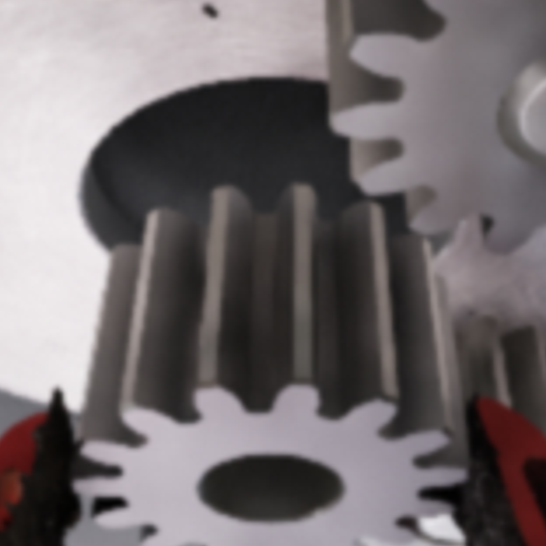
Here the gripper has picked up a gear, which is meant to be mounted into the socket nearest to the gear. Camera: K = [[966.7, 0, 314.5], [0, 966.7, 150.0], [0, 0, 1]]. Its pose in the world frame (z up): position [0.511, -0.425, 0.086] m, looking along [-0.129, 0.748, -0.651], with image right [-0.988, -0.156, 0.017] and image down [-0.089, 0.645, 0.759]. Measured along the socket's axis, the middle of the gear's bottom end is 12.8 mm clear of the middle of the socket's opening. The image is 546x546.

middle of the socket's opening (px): x=275, y=214
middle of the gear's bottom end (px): x=275, y=297
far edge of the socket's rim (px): x=274, y=313
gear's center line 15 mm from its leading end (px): x=272, y=404
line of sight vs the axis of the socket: 53.1°
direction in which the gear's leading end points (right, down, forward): [-0.01, -0.70, 0.71]
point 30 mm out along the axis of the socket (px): x=272, y=426

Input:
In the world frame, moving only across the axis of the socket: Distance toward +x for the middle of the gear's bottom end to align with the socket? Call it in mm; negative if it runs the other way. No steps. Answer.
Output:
0.1

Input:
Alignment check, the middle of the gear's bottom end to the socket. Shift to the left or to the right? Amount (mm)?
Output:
0.1 mm left

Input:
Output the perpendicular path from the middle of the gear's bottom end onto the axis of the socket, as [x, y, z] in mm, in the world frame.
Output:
[0.1, -0.2, 0.0]

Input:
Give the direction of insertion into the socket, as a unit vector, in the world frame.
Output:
[0.00, 0.00, -1.00]

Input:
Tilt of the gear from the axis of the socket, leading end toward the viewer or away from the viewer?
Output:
away

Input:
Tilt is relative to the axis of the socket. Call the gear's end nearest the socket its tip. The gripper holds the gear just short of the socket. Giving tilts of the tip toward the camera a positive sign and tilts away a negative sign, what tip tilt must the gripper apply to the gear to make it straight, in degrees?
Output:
+4.8°

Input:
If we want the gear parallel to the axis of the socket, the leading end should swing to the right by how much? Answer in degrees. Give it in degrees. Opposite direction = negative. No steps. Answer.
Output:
-0.4

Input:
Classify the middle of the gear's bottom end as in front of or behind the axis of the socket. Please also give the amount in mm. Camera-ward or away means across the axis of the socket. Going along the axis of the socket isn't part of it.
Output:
0.2 mm behind

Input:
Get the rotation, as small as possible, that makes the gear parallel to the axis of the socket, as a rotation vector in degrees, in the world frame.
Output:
[-5, -1, 0]
